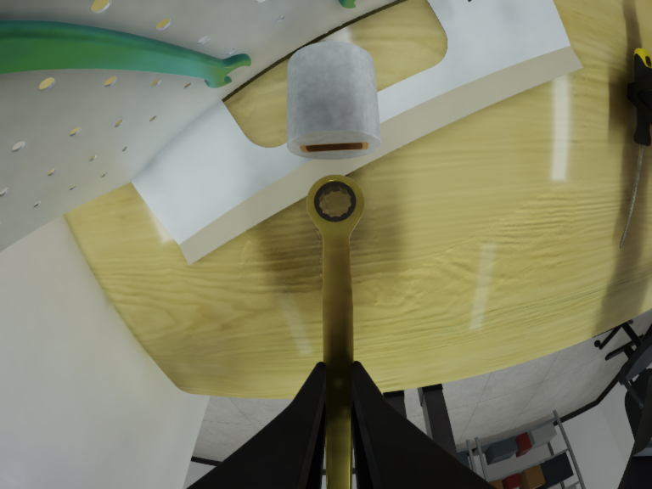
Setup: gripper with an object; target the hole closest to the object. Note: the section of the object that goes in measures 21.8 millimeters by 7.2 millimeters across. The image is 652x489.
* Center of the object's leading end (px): x=334, y=176
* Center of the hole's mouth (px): x=334, y=147
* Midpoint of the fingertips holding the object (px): x=338, y=372
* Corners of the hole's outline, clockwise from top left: x=304, y=145, x=362, y=142, x=362, y=149, x=307, y=151
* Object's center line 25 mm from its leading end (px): x=336, y=240
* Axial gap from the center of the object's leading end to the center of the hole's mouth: 12.5 mm
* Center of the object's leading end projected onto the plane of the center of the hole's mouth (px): x=333, y=145
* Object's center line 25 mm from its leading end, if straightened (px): x=337, y=241
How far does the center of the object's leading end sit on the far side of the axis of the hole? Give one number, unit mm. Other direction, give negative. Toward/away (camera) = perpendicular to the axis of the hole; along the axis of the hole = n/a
-1.6
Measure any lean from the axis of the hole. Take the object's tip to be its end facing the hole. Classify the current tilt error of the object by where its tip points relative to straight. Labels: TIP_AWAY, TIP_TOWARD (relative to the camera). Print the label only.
TIP_AWAY
